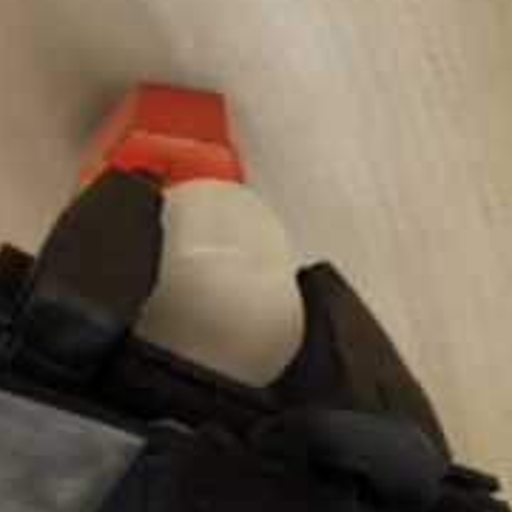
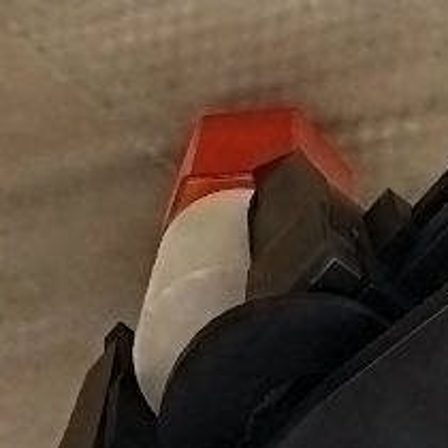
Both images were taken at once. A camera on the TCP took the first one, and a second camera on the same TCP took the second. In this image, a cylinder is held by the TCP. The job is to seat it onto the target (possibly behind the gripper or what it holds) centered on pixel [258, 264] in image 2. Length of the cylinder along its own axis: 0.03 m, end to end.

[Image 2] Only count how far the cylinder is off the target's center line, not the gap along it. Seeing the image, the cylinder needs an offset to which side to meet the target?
The right
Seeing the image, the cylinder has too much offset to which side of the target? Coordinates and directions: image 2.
The left
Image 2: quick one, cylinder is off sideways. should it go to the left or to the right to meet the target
to the right
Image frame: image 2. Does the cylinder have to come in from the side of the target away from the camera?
No
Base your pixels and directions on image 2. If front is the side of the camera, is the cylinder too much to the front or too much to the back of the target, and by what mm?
Too much to the front, 8.7 mm.
